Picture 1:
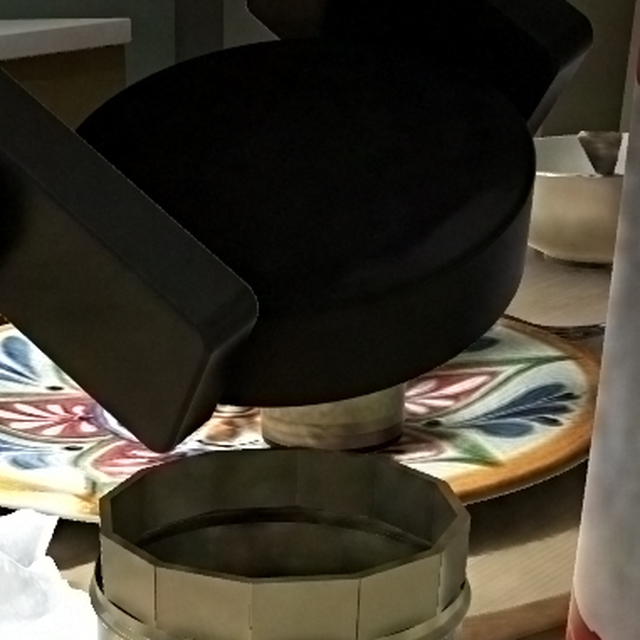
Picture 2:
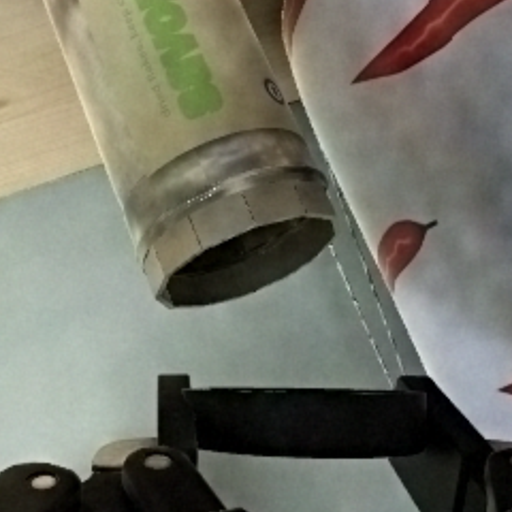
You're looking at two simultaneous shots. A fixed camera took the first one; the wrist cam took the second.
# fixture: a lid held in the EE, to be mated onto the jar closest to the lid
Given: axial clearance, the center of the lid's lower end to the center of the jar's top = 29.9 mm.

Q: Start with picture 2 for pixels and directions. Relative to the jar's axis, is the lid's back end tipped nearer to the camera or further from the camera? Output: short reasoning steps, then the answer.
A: If it were straight, the lid would be seen about 82° from end-on
It's seen about 91° from end-on
Its back end leans 91 - 82 = 9° further from the camera, so its leading end points nearer to the camera
Answer: Further
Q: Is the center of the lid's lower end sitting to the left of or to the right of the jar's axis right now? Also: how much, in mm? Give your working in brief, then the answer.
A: Leading end at (300, 389), jar at (248, 265)
Gap along the axis ≈ 29.9 mm
Pushed straight on, it lands at (248, 265)
Its miss has a component of 0.3 px to the left
Scale that way ≈ 4.53 px/mm
Offset = 0.3 / 4.53 = 0.1 mm
Answer: 0.1 mm left
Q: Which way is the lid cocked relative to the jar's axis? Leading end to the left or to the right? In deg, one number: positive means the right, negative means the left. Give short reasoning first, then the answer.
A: Leading end at (300, 389)
10 mm back along its center line: (300, 437)
If it were straight, that would be at (318, 434)
The difference has a component of 18.5 px to the left
At about 4.83 px/mm, that's 18.5 / 4.83 = 3.8 mm
Its back end leans asin(3.8 / 10) = 22° that way, so its leading end points to the right
Answer: 22
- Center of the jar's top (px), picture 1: (277, 506)
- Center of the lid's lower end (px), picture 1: (284, 254)
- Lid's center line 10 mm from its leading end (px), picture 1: (283, 174)
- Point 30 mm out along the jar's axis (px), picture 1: (283, 253)
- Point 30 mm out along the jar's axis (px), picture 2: (300, 389)
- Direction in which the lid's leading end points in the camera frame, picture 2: [0.01, -1.00, 0.07]
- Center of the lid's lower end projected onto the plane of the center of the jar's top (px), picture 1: (278, 507)
